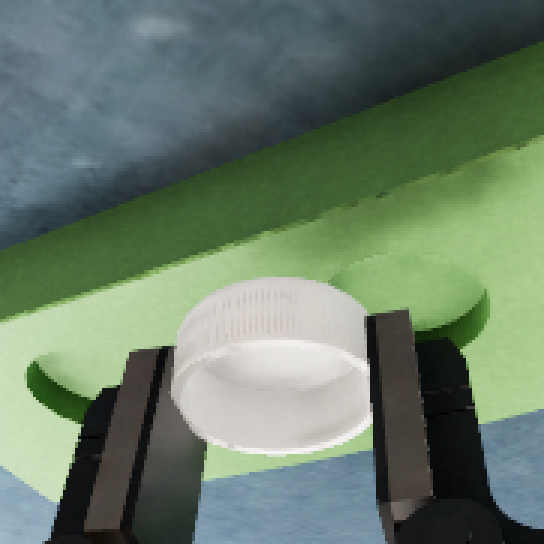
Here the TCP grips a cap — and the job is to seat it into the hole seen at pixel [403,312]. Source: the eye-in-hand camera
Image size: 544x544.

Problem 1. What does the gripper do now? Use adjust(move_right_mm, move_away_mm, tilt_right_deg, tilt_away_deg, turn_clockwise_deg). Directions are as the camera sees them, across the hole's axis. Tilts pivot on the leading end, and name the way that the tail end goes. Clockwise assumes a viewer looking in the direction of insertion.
adjust(21.5, 18.3, -6, 0, 0)
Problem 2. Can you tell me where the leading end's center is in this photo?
[277, 333]
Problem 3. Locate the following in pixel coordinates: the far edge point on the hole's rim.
[396, 362]
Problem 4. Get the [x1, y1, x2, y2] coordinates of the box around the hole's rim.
[316, 253, 490, 362]
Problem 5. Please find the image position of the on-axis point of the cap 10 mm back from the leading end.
[278, 385]
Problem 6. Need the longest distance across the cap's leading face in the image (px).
192 px
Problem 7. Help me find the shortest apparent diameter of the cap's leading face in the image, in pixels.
116 px
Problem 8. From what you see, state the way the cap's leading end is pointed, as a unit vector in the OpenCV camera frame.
[0.05, -0.68, 0.73]
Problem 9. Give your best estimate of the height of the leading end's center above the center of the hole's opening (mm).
20 mm
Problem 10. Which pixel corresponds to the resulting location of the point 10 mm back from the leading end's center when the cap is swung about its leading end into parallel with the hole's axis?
[271, 385]
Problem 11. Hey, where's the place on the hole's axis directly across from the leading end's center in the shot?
[402, 401]
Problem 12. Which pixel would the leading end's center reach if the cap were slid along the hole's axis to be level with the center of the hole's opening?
[288, 241]
